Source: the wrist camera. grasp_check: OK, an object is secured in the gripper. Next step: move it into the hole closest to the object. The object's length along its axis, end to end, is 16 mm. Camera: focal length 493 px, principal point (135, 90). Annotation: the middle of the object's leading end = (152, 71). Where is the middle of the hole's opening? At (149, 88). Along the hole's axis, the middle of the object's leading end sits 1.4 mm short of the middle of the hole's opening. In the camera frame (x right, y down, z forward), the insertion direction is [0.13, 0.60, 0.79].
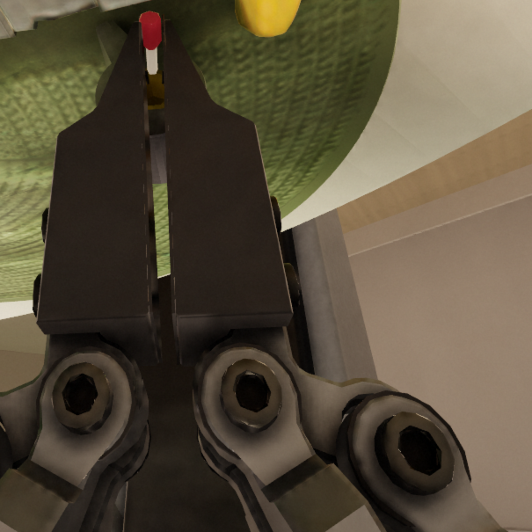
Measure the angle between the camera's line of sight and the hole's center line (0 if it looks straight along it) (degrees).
38
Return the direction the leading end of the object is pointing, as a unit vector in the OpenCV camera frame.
[0.06, 0.65, 0.75]
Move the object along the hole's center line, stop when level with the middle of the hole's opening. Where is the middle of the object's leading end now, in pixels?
(153, 76)
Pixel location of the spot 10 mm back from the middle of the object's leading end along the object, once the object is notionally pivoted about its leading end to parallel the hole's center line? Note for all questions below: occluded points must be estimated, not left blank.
(147, 40)
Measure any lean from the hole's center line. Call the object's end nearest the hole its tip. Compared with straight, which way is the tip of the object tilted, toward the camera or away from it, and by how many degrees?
Toward the camera, 3°
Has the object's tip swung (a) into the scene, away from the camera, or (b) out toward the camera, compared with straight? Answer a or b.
b
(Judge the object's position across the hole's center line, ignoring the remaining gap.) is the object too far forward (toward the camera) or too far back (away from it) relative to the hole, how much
too far back, 3.3 mm
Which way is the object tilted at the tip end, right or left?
Left
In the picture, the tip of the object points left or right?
left
